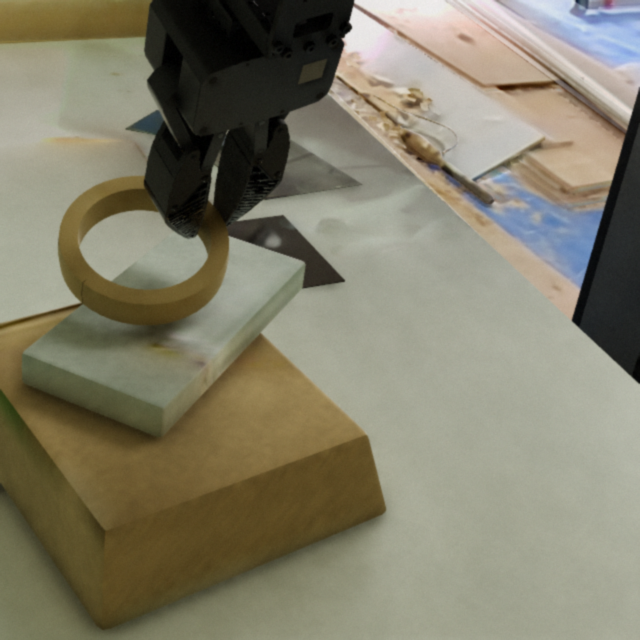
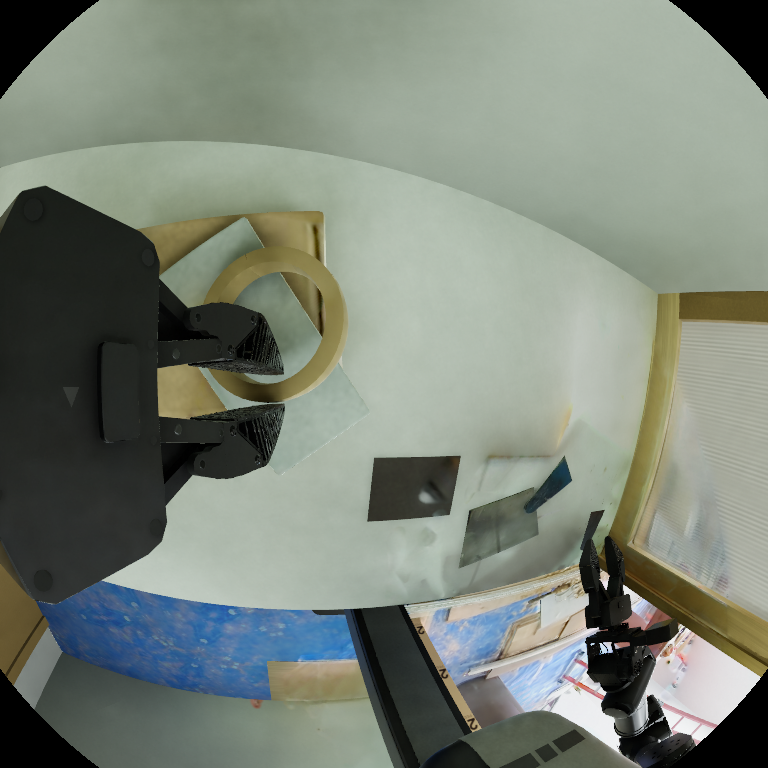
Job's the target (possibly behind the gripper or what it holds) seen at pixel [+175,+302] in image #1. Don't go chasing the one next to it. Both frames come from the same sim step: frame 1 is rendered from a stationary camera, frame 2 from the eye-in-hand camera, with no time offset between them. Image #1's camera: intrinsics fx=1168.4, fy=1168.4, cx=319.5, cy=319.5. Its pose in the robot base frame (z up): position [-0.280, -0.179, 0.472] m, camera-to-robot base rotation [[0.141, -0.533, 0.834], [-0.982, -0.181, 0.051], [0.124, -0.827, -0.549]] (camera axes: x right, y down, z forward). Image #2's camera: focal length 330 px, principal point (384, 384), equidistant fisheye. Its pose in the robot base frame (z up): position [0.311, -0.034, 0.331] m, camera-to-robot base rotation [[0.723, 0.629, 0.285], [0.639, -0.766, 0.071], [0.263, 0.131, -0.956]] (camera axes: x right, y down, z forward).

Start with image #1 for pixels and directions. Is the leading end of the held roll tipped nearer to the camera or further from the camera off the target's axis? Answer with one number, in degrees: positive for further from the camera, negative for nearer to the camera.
19

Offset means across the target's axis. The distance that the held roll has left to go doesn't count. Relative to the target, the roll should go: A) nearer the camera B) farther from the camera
A

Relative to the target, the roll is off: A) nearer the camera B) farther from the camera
B
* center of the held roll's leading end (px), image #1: (143, 259)
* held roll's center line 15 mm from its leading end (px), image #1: (144, 242)
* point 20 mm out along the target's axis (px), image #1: (177, 273)
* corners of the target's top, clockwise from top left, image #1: (20, 351), (185, 219), (306, 260), (163, 407)
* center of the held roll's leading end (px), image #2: (276, 326)
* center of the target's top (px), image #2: (255, 347)
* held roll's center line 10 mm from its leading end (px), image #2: (270, 323)
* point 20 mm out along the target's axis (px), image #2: (251, 348)
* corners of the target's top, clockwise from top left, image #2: (148, 283), (244, 215), (371, 412), (279, 477)
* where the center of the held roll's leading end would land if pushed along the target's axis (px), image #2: (278, 327)
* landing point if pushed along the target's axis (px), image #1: (142, 292)

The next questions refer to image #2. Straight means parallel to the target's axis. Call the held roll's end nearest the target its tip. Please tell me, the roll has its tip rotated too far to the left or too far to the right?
Too far to the right.

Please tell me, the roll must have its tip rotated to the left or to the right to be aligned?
To the left.
